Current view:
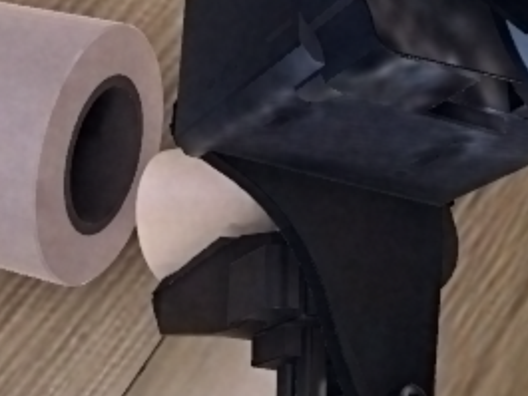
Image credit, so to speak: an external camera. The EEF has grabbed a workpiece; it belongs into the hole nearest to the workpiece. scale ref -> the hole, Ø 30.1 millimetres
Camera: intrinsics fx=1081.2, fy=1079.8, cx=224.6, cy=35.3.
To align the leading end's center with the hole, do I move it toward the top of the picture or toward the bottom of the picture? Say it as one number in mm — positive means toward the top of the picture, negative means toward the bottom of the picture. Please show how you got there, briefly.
Leading end at [174, 219], hole at [106, 154]
Gap along the axis ≈ 17.8 mm
Pushed straight in, it lands at [99, 201]
Its miss has a component of 47.1 px toward the bottom of the picture
Scale that way ≈ 4.71 px/mm
Offset = 47.1 / 4.71 = 10.0 mm
So: 10.0

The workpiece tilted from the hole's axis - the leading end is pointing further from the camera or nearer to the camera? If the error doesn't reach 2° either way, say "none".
Further

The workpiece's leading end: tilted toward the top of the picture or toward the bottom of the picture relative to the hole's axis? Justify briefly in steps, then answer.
Leading end at [174, 219]
20 mm back along its center line: [258, 210]
If it were straight, that would be at [263, 240]
The difference has a component of 28.5 px toward the top of the picture
At about 5.03 px/mm, that's 28.5 / 5.03 = 5.7 mm
Its rear end leans asin(5.7 / 20) = 17° that way, so its leading end points toward the bottom of the picture
So: Down

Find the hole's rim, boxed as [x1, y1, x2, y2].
[70, 86, 138, 224]

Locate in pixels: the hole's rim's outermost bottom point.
[89, 224]

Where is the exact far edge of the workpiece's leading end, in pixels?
[209, 222]

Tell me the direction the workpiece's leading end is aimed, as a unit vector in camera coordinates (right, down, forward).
[-0.86, 0.17, 0.47]
